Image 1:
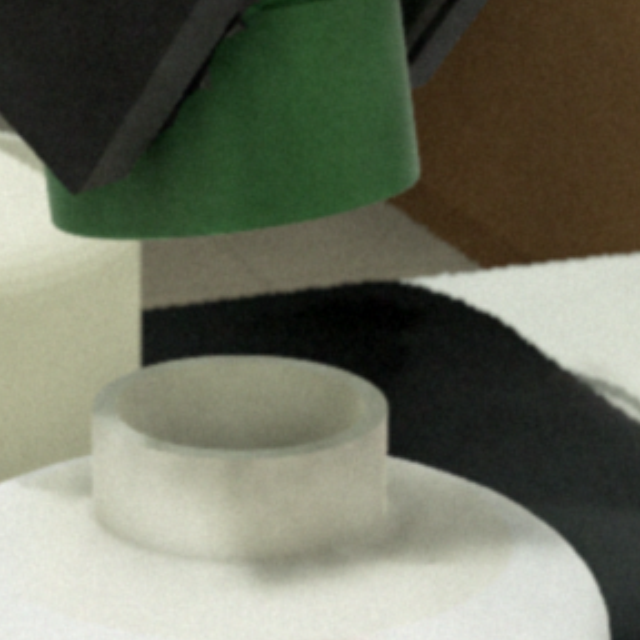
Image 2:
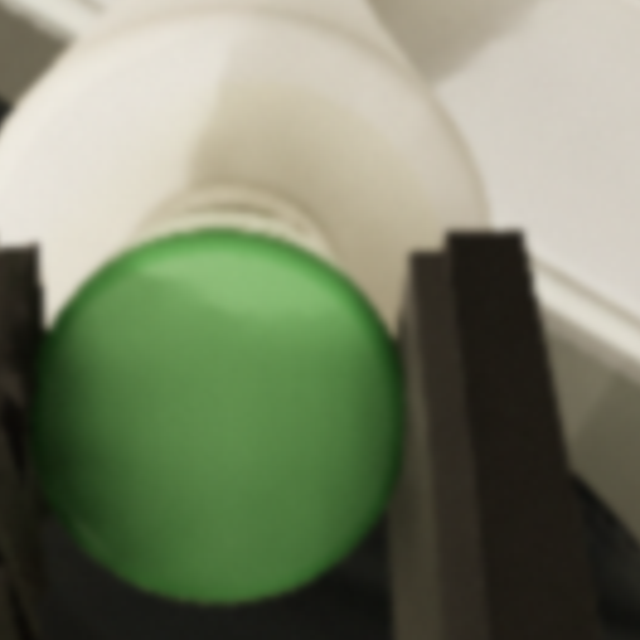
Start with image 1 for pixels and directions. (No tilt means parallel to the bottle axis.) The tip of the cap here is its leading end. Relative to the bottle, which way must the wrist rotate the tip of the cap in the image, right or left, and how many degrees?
Left, 8 degrees
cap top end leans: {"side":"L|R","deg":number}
{"side":"L","deg":8}
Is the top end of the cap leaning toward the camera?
No
